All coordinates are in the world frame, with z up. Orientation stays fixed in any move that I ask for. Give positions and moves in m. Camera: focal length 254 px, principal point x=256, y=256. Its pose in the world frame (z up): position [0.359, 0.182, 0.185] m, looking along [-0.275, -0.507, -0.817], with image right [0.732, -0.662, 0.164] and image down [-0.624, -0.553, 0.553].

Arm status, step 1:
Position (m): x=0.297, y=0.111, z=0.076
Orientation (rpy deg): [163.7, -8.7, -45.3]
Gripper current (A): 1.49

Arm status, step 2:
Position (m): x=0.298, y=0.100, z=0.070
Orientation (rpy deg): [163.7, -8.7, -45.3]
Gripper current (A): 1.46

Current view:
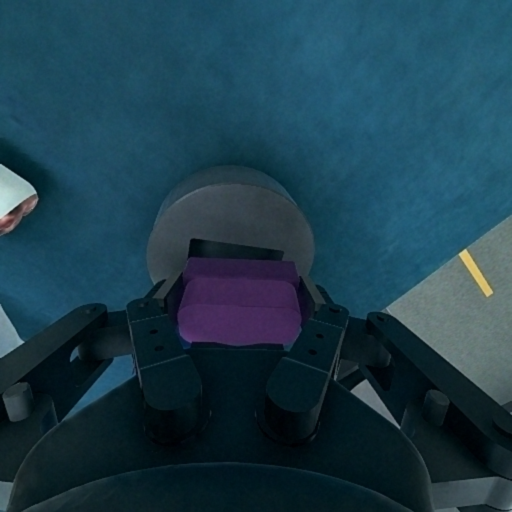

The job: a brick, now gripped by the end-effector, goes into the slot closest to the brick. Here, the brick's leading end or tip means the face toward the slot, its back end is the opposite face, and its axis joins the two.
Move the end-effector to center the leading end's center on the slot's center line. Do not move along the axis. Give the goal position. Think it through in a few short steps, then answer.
Now at x=0.298, y=0.100, z=0.070
Move by x=-0.003, y=0.000, z=0.000
x: 0.298 - 0.003 = 0.295
y: 0.100 + 0.000 = 0.100
z: 0.070 + 0.000 = 0.070
Answer: x=0.295, y=0.100, z=0.070
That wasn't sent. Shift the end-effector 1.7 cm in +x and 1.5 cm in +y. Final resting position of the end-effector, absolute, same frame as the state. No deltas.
x=0.315, y=0.115, z=0.070
